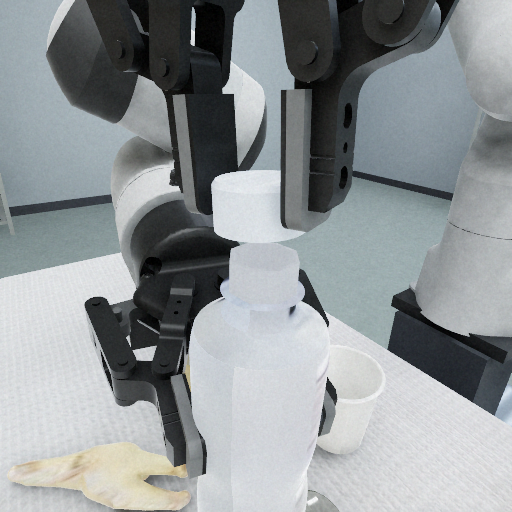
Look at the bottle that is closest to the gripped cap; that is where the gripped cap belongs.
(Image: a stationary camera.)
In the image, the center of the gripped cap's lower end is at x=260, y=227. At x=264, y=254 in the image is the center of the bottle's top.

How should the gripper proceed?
Swing the gripped cap's back end 3° right, pivoting on its leading end. Shift the gripped cap 1.7 mm right and 2.8 mm away from the camera. Then push it straight on.

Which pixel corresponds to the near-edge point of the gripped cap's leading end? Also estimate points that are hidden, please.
x=259, y=243

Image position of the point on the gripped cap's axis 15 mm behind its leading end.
x=259, y=182

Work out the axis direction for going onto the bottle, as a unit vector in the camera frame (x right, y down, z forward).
[-0.03, 0.91, 0.41]

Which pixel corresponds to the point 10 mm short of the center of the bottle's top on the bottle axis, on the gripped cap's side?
x=265, y=228

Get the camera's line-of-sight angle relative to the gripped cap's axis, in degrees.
72°

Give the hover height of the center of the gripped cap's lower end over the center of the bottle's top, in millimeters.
11.4 mm

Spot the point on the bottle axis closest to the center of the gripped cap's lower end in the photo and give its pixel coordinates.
x=265, y=224

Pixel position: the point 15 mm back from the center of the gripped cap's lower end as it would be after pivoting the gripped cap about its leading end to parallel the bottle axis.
x=262, y=183

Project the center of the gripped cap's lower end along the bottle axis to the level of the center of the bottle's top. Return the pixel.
x=259, y=257

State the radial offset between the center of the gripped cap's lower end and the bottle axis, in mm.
3.2 mm
